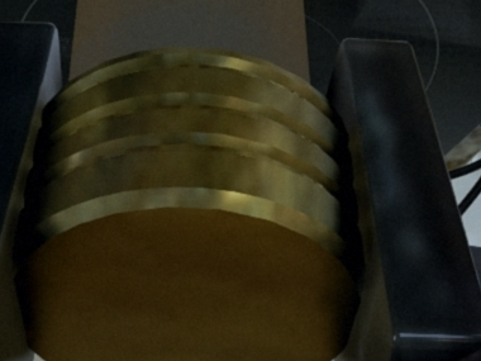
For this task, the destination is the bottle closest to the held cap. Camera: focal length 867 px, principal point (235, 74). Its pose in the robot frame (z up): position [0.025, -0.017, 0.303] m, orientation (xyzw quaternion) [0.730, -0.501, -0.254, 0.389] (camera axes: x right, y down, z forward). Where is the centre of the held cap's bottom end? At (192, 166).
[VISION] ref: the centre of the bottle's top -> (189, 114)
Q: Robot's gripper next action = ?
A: Tilt the held cap's back end 13° away from the camera, pivoting on its leading end. Then push it straight on.
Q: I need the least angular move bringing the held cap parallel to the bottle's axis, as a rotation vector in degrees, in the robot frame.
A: [5, -12, 0]
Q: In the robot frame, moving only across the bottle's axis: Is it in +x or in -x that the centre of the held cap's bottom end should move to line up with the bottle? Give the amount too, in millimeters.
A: 0.6 mm -x
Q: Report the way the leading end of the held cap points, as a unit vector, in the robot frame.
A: [-0.20, -0.10, -0.98]
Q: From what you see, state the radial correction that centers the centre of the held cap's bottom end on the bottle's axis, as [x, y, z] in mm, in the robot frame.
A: [-0.6, 0.1, 0.0]
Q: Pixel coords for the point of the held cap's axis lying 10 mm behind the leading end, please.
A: (188, 251)
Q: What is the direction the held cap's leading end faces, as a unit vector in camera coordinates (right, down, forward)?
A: [0.00, -0.68, 0.74]
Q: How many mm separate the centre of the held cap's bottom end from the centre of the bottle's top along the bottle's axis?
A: 6.3 mm
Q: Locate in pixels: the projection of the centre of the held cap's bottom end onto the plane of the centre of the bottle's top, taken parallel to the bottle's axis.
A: (192, 111)
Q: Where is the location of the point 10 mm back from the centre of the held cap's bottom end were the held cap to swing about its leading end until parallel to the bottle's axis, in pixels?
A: (191, 264)
